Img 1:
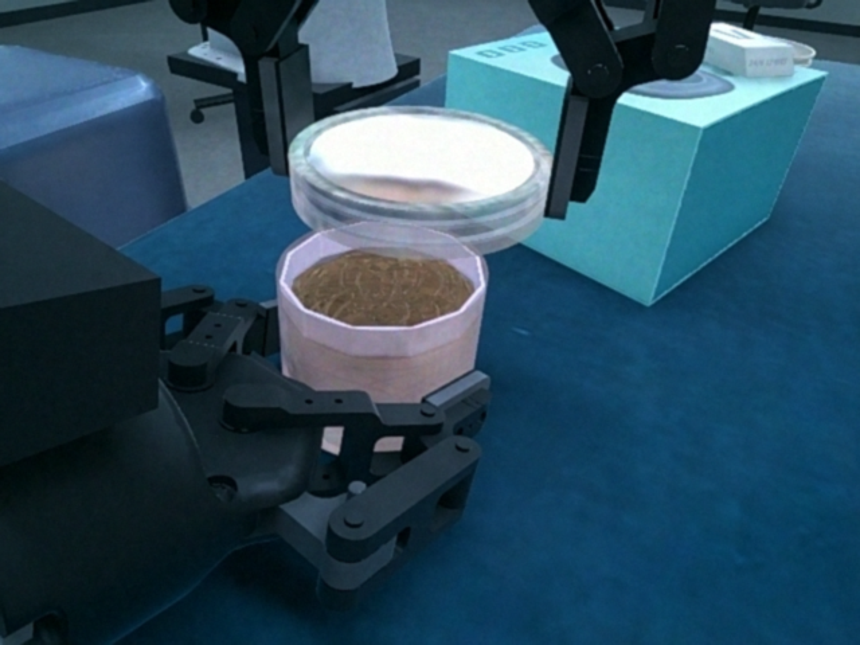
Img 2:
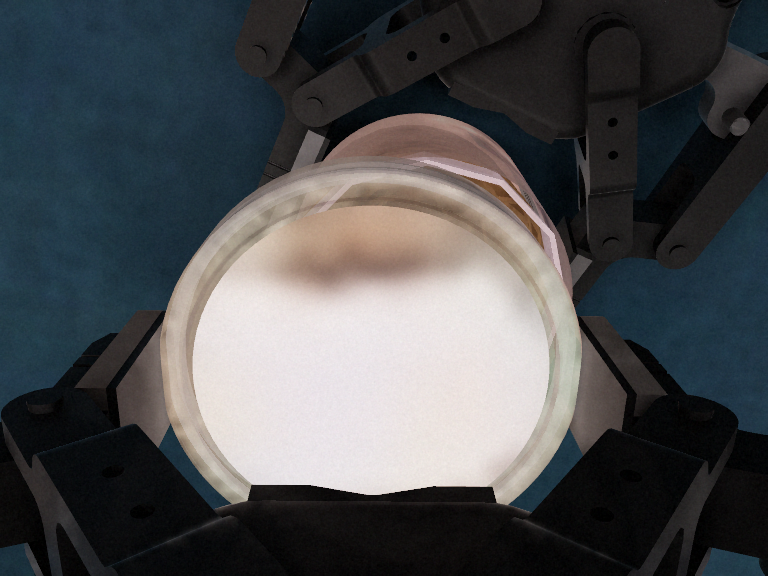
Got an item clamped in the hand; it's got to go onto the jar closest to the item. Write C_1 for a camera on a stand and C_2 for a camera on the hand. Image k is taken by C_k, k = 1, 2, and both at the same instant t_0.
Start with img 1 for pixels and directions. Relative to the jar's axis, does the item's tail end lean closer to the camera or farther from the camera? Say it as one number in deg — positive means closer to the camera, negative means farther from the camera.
1
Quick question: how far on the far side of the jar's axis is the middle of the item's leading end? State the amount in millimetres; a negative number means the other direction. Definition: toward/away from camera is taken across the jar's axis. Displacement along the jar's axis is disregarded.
-7.0
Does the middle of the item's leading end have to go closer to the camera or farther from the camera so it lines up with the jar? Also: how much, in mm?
Farther, 7.0 mm
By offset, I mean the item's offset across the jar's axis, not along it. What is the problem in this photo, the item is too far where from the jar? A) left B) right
B
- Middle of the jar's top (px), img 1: x=386, y=269
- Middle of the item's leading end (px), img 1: x=420, y=192
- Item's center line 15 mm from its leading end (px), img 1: x=422, y=149
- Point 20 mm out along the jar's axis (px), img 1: x=386, y=220
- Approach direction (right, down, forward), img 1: [-0.05, 0.80, 0.60]
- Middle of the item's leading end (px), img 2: x=371, y=348
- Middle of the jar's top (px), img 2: x=418, y=304
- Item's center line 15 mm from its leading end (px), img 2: x=371, y=381
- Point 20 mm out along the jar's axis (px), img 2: x=424, y=336
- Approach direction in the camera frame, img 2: [-0.02, -0.37, 0.93]
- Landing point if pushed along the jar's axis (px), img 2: x=370, y=289
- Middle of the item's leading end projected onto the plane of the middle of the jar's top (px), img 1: x=417, y=280
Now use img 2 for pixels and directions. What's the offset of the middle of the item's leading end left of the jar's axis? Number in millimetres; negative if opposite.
12.2
